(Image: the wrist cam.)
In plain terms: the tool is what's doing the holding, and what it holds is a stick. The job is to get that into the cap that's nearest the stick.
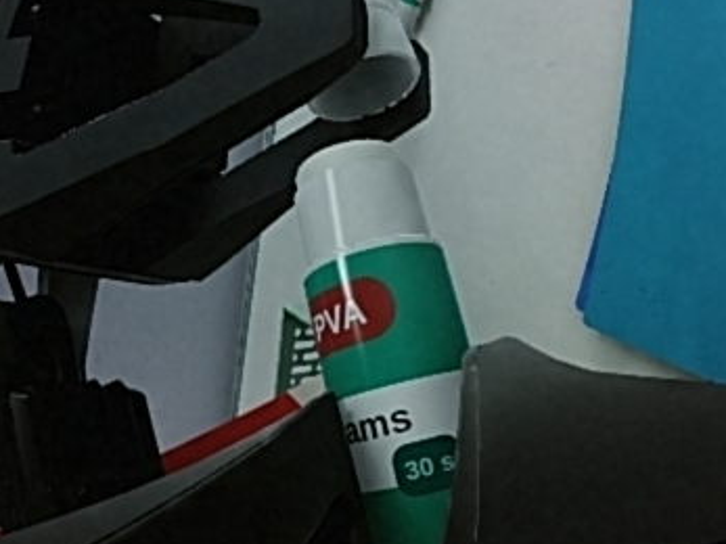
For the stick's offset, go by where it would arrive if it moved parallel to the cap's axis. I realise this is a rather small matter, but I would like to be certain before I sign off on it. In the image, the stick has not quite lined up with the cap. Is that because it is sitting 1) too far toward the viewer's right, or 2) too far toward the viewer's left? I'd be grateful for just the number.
2
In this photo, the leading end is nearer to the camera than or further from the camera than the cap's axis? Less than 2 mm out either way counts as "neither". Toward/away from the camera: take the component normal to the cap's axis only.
Nearer
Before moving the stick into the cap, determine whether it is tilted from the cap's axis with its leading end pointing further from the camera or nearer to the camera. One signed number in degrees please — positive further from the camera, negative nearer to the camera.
1
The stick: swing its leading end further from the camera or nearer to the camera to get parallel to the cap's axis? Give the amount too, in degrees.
1 degree nearer
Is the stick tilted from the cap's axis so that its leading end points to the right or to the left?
Right
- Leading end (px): (347, 165)
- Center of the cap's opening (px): (364, 88)
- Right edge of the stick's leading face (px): (400, 150)
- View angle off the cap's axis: 59 degrees
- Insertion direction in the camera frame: [-0.28, -0.87, 0.41]
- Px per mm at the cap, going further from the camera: 3.1
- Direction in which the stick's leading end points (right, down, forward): [-0.21, -0.88, 0.43]
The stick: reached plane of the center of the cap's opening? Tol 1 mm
No
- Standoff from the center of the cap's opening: 15 mm
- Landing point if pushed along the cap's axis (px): (320, 81)
